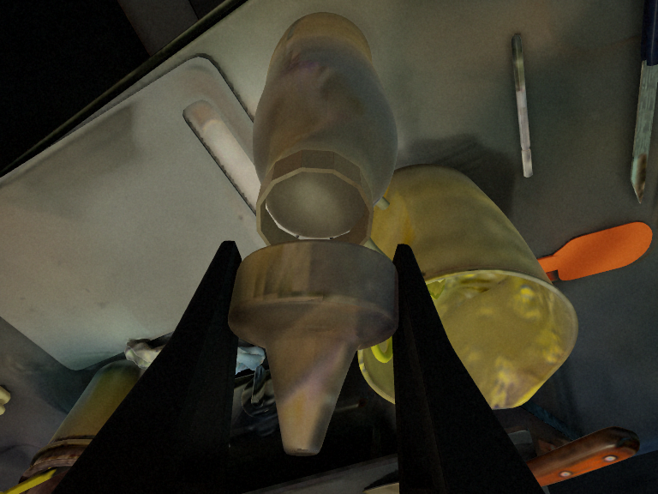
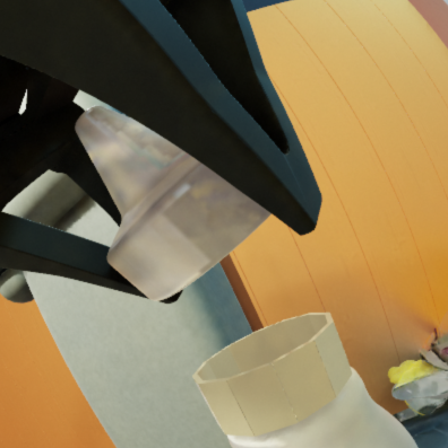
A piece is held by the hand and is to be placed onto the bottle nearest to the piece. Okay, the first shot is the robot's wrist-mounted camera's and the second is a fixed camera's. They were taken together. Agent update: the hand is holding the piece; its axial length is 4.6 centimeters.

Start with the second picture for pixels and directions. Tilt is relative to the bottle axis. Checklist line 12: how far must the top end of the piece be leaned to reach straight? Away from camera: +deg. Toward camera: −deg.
18.0°
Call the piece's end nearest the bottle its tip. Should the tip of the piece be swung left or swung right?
It should be swung left.
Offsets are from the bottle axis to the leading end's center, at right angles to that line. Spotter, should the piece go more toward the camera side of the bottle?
No
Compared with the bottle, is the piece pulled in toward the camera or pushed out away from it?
Pulled in
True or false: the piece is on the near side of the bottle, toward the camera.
True
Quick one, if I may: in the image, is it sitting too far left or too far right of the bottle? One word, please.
right
